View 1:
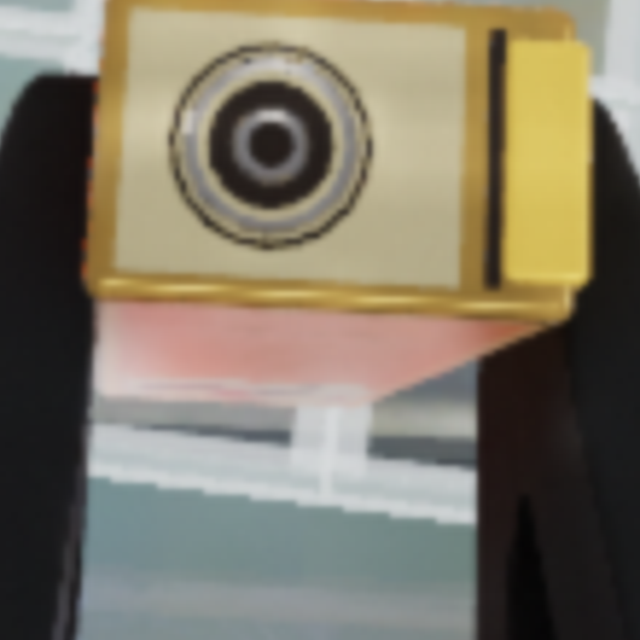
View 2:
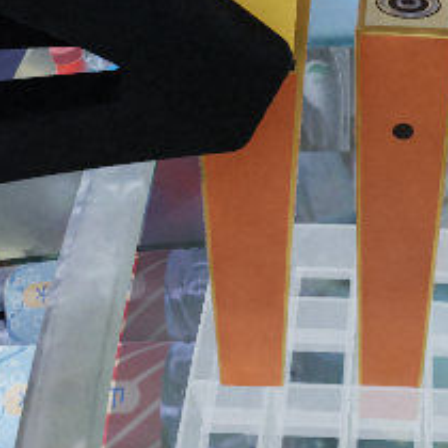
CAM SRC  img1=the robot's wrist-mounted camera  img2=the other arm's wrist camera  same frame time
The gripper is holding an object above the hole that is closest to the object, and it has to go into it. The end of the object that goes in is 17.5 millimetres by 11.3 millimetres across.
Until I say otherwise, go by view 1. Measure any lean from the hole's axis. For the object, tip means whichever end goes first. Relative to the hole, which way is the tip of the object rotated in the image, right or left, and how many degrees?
Left, 5 degrees
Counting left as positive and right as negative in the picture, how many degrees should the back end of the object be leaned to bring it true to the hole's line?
5°
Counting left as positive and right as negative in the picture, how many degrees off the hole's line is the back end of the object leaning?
-5°
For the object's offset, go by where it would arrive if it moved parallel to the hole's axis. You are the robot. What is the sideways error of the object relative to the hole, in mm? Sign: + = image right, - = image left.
+2.9 mm
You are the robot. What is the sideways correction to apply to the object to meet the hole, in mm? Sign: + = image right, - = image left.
-2.9 mm
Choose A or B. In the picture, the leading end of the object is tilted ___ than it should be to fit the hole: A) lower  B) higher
A
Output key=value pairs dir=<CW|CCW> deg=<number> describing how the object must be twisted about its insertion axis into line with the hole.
dir=CW deg=4
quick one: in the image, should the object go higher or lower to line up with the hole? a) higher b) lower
b
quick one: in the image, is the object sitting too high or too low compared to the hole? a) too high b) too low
a
